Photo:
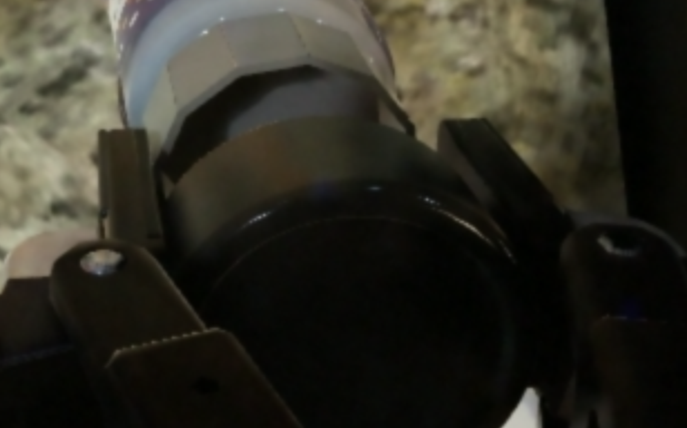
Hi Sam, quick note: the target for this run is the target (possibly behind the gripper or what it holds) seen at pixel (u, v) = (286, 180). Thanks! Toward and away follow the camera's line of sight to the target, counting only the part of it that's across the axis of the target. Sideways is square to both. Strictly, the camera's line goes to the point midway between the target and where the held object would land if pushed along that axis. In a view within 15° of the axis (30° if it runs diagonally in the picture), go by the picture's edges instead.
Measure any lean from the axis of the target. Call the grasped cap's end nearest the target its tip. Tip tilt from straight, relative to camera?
2.9° away from the camera.

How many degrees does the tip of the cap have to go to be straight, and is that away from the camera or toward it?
2.9°, toward the camera

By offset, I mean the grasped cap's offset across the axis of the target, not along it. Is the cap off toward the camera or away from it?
away

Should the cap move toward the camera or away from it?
toward
